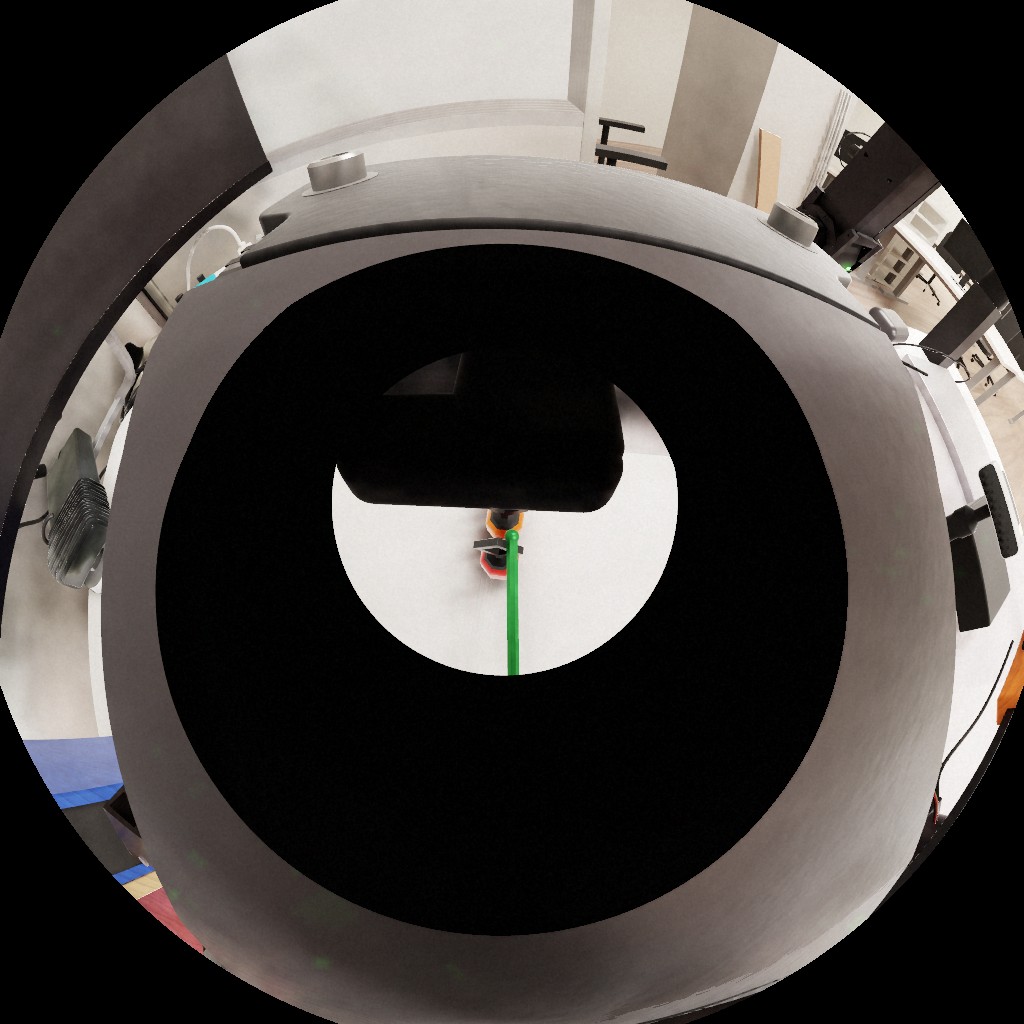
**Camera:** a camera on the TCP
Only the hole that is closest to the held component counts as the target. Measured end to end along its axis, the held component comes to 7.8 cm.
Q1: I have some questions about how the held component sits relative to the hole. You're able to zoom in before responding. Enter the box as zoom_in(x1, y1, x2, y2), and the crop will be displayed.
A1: zoom_in(440, 460, 600, 620)
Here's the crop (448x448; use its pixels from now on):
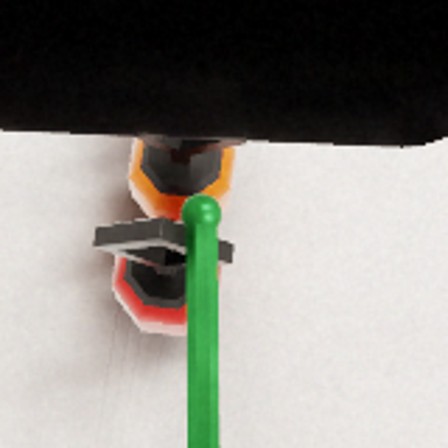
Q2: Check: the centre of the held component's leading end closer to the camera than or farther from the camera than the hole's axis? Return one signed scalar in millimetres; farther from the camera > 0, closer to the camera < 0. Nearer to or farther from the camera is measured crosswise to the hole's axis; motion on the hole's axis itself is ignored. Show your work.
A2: Leading end at (201, 194), hole at (179, 136)
Gap along the axis ≈ 10.0 mm
Pushed straight in, it lands at (210, 122)
Its miss has a component of 17.7 px closer to the camera
Scale that way ≈ 2.51 px/mm
Offset = 17.7 / 2.51 = 7.1 mm
Answer: -7.1
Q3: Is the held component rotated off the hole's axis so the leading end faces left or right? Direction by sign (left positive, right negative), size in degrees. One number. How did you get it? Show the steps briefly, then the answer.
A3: Leading end at (201, 194)
30 mm back along its center line: (203, 426)
If it were straight, that would be at (171, 424)
The difference has a component of 32.3 px right
At about 8.1 px/mm, that's 32.3 / 8.1 = 4.0 mm
Its back end leans asin(4.0 / 30) = 8° that way, so its leading end points left
Answer: 8
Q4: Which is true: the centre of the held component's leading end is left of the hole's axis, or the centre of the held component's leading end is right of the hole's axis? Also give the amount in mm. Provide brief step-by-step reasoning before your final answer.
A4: Leading end at (201, 194), hole at (179, 136)
Gap along the axis ≈ 10.0 mm
Pushed straight in, it lands at (210, 122)
Its miss has a component of 29.4 px right
Scale that way ≈ 7.35 px/mm
Offset = 29.4 / 7.35 = 4.0 mm
Answer: Right, 4.0 mm
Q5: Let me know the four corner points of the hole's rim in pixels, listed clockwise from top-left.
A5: (136, 131), (178, 121), (221, 141), (179, 150)
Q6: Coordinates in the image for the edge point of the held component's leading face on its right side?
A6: (219, 194)
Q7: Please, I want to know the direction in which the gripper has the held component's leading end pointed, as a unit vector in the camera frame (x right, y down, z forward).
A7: [-0.01, -0.95, 0.32]
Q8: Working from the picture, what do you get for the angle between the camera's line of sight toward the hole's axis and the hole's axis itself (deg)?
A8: 70 deg
